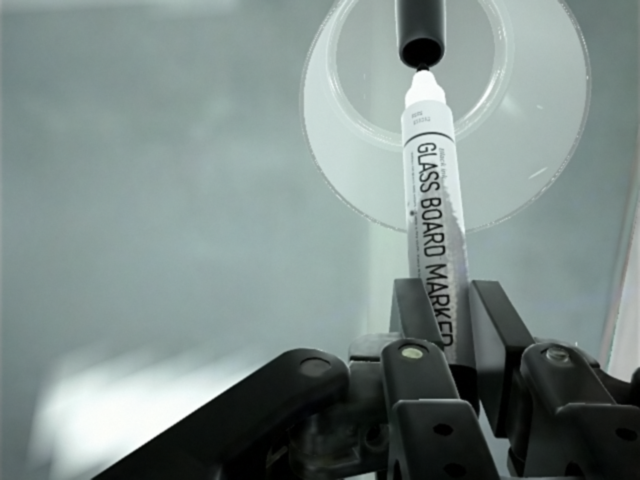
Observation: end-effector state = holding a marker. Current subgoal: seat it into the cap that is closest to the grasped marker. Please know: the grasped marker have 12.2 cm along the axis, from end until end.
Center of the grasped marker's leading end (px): [422, 63]
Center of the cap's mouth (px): [421, 52]
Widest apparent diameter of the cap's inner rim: 40 px
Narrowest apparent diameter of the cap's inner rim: 29 px
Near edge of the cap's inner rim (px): [421, 38]
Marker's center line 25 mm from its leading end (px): [426, 119]
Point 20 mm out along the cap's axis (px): [423, 96]
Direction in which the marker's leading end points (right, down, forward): [0.03, -0.84, 0.55]
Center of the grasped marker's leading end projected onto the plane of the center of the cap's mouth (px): [421, 43]
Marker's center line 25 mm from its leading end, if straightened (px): [424, 122]
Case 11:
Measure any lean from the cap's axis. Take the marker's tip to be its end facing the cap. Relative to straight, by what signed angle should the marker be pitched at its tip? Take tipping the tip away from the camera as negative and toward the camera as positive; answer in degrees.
+2°
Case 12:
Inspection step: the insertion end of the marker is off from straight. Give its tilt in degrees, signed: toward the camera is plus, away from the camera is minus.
-2°
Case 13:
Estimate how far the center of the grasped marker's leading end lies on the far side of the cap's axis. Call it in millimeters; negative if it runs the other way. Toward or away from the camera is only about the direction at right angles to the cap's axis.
-4
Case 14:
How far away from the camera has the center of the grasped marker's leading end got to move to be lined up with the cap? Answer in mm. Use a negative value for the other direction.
+4
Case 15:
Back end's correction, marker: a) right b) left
b
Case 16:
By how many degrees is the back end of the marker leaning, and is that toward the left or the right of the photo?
2°, toward the right.
